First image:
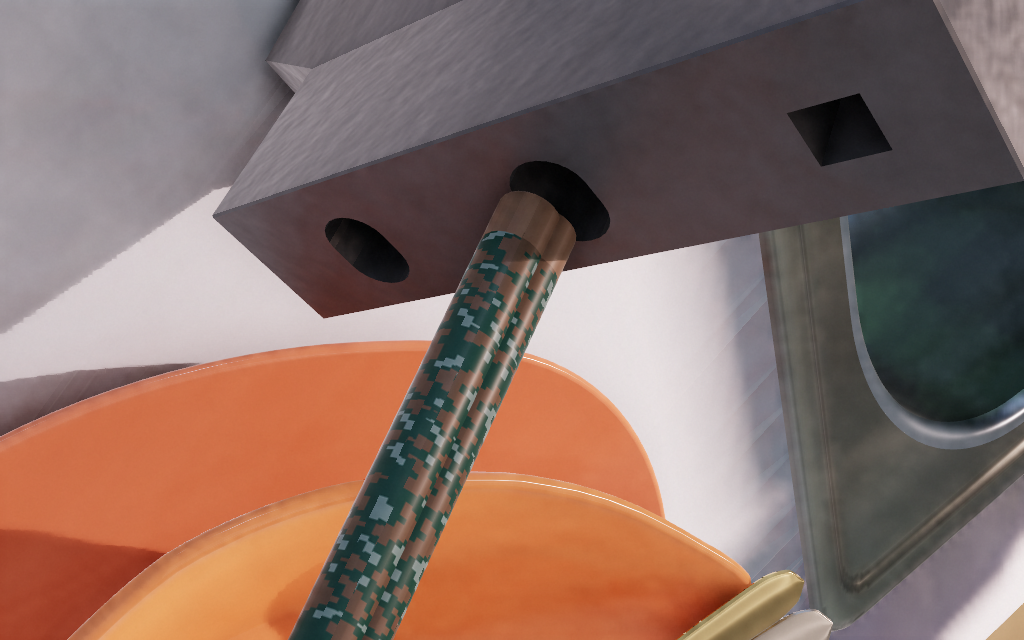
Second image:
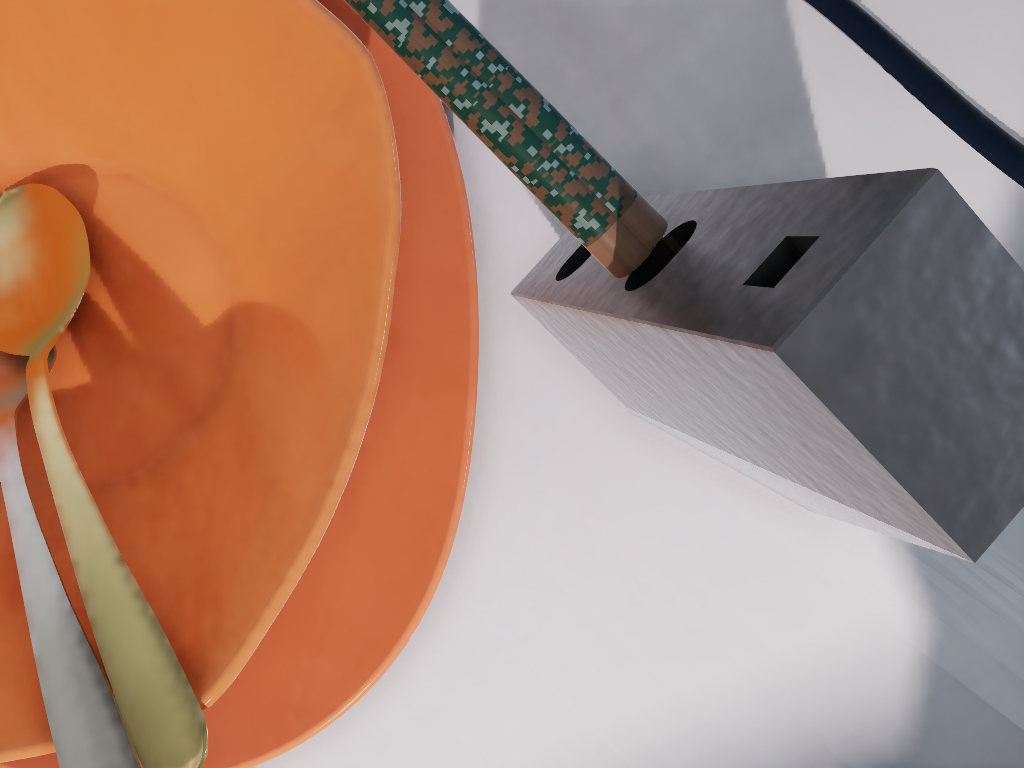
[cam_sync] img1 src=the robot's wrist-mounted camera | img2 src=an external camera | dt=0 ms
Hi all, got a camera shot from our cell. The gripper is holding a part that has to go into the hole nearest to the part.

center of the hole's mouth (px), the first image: (559, 202)
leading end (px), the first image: (539, 218)
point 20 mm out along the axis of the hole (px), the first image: (511, 307)
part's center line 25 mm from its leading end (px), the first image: (475, 353)
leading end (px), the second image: (643, 252)
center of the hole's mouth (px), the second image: (660, 255)
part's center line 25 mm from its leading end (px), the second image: (544, 151)
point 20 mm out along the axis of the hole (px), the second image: (581, 173)
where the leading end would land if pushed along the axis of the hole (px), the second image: (649, 258)
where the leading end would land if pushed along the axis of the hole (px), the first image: (542, 210)
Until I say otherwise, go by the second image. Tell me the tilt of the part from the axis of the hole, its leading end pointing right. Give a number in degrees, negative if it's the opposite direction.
+1
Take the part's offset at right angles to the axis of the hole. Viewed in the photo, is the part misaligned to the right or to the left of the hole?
Left
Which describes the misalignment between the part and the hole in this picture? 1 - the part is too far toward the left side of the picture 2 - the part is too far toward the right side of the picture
1
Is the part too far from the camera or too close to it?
Too far from the camera, by 4 mm.
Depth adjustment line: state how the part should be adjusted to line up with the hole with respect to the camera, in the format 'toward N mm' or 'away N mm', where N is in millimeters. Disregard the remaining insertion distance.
toward 4 mm
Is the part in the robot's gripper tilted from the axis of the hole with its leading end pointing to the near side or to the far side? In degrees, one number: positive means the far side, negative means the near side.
-1
